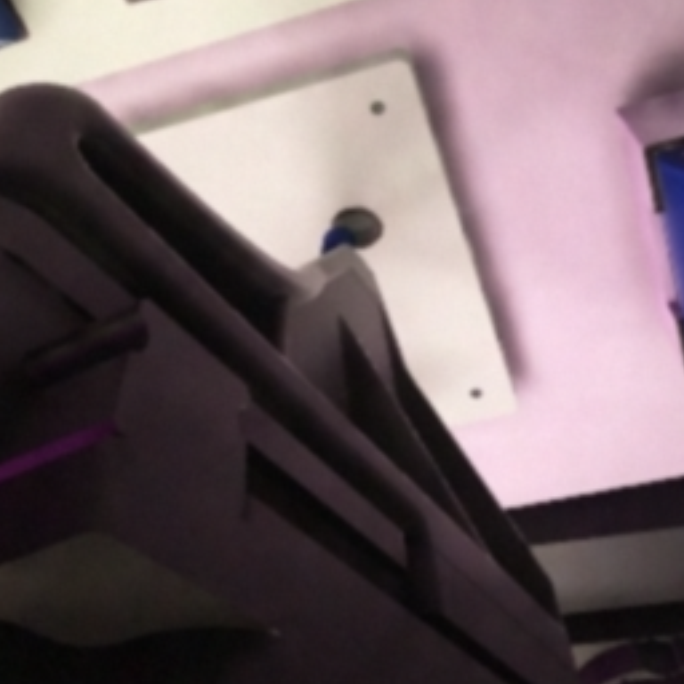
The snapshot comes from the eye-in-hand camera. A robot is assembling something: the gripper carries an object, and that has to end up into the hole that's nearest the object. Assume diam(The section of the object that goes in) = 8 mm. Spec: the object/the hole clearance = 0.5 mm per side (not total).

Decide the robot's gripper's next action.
Swing the object's back end 3.0 degrees to the far side, pivoting on its leading end. Shift the object 4.0 mm right and 2.7 mm to the near side. Then guide it straight in.
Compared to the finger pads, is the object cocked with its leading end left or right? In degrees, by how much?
Unclear from this view: somewhere between 22.0 degrees left and 29.0 degrees right. I'd look again from closer, or from another side.
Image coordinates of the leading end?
(339, 240)
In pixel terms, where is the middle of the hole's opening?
(357, 228)
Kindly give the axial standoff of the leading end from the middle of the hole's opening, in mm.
1.8
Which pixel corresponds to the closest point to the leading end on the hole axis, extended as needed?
(356, 232)
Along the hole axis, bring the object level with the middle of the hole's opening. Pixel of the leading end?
(340, 236)
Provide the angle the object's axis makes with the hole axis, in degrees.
3.2
